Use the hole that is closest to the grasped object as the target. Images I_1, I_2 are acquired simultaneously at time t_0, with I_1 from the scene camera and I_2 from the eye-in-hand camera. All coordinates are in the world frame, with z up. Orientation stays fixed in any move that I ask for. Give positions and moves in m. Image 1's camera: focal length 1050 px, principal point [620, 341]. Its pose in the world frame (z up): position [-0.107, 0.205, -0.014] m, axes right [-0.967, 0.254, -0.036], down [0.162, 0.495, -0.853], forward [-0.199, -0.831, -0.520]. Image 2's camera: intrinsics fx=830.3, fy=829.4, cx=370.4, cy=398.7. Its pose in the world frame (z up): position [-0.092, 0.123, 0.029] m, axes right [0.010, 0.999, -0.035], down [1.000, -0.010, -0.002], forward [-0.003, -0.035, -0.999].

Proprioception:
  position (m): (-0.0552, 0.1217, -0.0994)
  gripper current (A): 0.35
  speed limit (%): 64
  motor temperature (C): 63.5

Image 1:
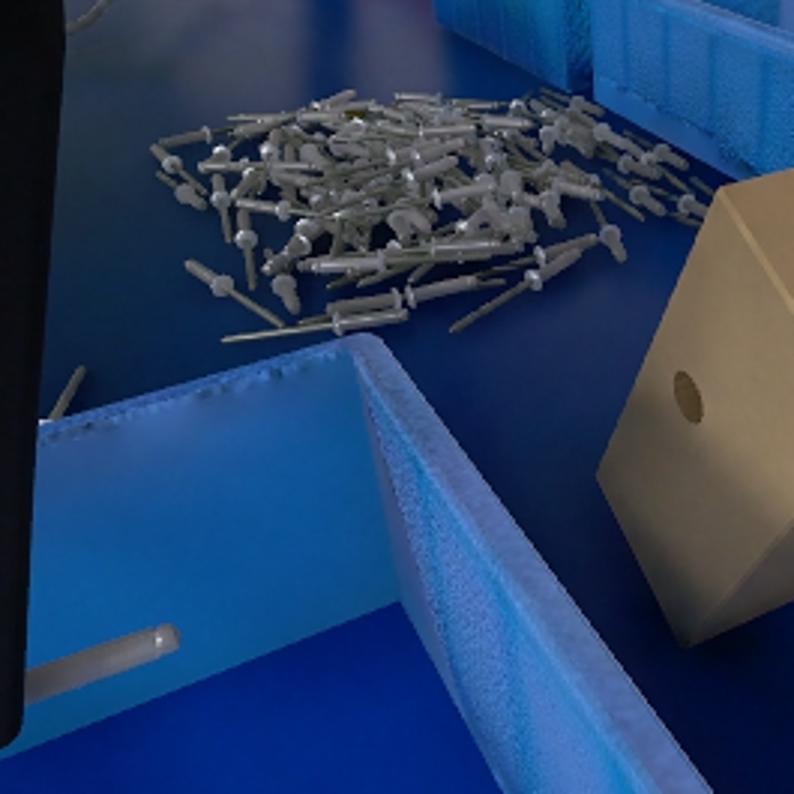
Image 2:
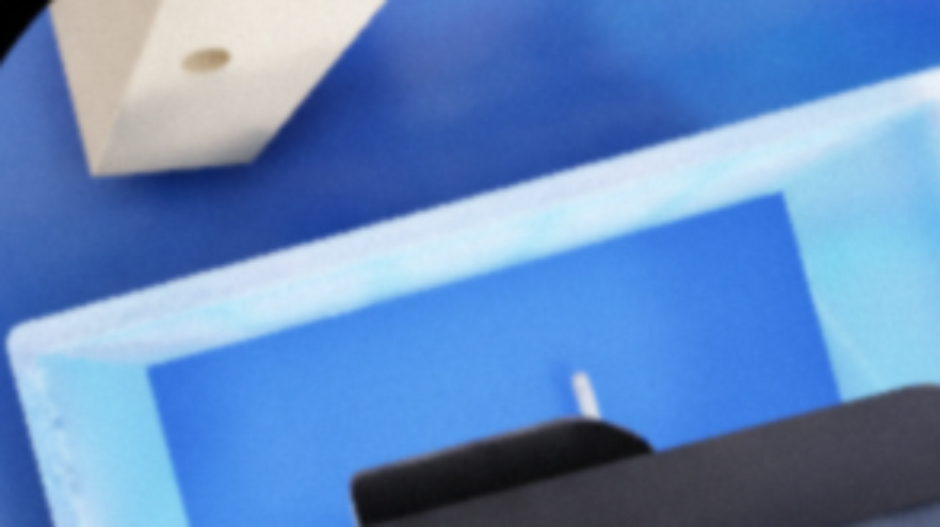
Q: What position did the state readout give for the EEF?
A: (-0.0552, 0.1217, -0.0994)
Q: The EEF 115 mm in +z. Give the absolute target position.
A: (-0.0552, 0.1217, 0.0156)
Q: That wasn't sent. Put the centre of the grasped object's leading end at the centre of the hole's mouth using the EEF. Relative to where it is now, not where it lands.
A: (-0.0637, -0.0219, 0.0029)
